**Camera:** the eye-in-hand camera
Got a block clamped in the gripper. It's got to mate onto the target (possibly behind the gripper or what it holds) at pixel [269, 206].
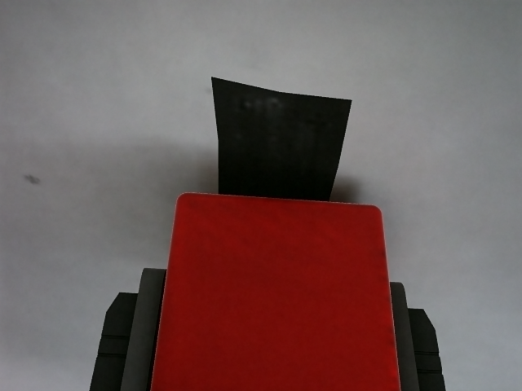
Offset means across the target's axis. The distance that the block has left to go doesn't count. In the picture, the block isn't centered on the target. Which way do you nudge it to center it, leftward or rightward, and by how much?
Leftward, 3.0 mm
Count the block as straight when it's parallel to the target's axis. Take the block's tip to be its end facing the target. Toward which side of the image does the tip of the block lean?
Left
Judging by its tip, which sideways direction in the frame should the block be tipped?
Right
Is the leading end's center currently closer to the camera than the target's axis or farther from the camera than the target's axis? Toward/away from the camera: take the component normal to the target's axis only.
farther
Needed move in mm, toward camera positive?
2.2 mm
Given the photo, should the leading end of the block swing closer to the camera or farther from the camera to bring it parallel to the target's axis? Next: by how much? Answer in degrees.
0.9° farther
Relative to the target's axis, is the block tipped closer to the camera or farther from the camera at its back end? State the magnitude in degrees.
0.9° farther
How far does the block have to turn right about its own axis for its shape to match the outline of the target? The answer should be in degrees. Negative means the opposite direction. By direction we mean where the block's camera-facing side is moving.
-1.7
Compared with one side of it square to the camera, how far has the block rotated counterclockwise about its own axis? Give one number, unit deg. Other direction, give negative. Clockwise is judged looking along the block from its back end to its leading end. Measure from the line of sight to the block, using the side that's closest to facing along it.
-4.6
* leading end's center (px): (271, 244)
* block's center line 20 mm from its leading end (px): (269, 317)
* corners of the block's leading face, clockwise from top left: (178, 187), (382, 201), (342, 288), (185, 278)
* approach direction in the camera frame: [0.21, -0.79, 0.57]
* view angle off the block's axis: 61.1°
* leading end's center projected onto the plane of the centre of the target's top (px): (279, 213)
